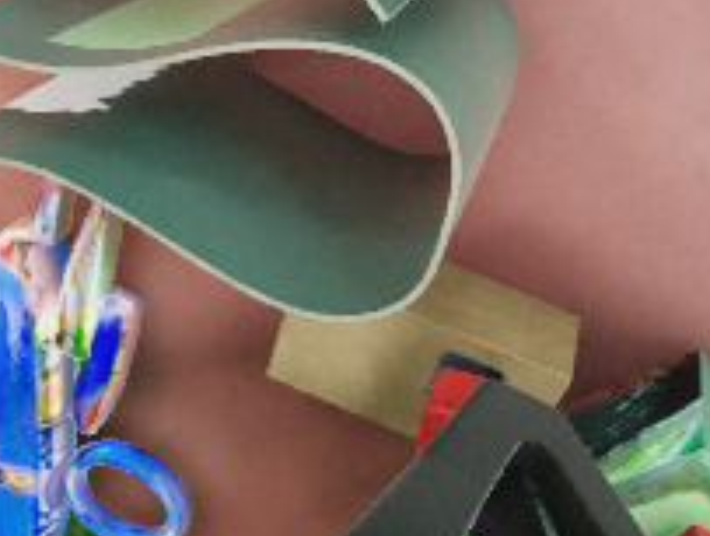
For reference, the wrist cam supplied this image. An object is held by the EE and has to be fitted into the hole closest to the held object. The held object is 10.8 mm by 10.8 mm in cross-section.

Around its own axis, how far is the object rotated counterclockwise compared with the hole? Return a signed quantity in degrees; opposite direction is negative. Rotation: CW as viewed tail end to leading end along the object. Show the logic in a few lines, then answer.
Across its leading end, its midline runs from [433, 389] to [497, 406]
Matched to the hole, that would run from [434, 385] to [495, 410]
So it's rolled about 10° counterclockwise
So: 10
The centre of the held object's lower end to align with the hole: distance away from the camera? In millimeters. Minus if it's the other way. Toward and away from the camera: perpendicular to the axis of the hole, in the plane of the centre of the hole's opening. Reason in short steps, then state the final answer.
Leading end at [465, 398], hole at [465, 388]
Gap along the axis ≈ 8.0 mm
Pushed straight in, it lands at [473, 371]
Its miss has a component of 18.4 px toward the camera
Scale that way ≈ 4.75 px/mm
Offset = 18.4 / 4.75 = 3.9 mm
So: 3.9
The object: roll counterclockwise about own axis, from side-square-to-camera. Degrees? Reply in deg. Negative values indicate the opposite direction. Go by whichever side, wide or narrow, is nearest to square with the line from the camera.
3
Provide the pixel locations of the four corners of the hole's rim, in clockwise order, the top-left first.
[446, 350], [508, 376], [484, 424], [424, 399]
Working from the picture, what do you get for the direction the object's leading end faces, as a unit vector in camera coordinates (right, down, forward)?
[0.17, -0.45, 0.88]
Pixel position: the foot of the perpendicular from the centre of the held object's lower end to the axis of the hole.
[457, 415]
